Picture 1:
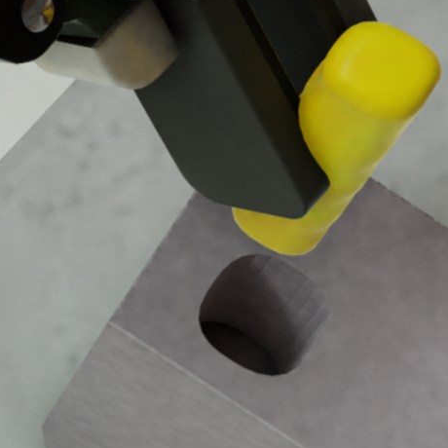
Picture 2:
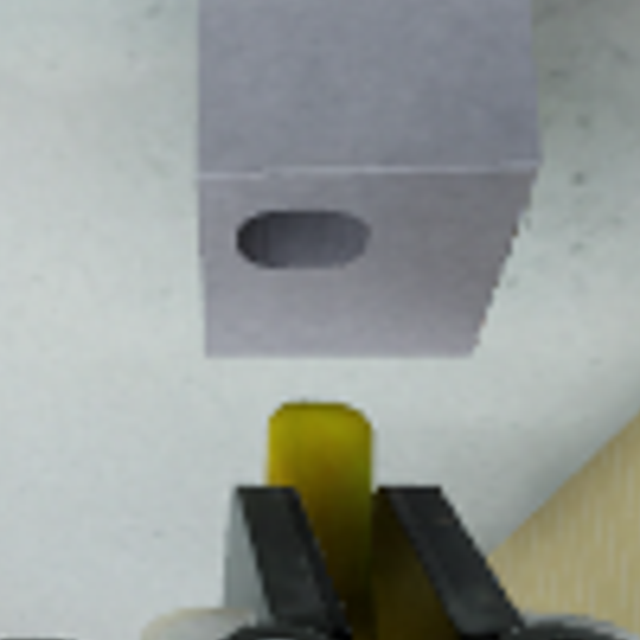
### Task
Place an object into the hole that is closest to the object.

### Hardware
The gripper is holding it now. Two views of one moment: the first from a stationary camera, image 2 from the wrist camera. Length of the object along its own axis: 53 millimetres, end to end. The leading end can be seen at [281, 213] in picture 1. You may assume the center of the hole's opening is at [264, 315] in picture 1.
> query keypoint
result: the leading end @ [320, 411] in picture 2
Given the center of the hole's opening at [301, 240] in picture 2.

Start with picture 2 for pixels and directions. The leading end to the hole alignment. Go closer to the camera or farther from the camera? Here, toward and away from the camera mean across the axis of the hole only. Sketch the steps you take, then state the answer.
Picture 2: leading end at [320, 411], hole at [301, 240]
Picture 1: leading end at [281, 213], hole at [264, 315]
Let g be the gap along the axis, d the offset away from picture 2's camera, and s the offset to the right in picture 2
s ≈ 1.9 mm
In picture 2 it looks 20.2 mm out along the axis: 0.88 g + 0.47 d = 20.2
In picture 1 it looks -6.0 mm across the axis (right is positive): 0.99 d - 0.11 s = -6.0
Solving: g = 26.1 mm, d = -5.8 mm
=> Farther
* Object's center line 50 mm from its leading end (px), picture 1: [382, 70]
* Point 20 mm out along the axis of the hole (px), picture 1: [302, 263]
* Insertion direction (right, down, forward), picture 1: [-0.31, 0.38, 0.87]
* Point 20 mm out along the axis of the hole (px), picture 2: [303, 384]
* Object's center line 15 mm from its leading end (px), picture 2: [319, 532]
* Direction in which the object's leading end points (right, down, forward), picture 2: [0.09, -0.93, 0.35]
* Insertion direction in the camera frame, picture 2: [0.07, -0.93, 0.35]
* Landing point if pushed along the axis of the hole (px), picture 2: [316, 218]
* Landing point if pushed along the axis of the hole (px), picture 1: [233, 281]

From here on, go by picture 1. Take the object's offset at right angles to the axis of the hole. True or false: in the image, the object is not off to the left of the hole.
False

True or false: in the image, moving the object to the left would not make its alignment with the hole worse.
False
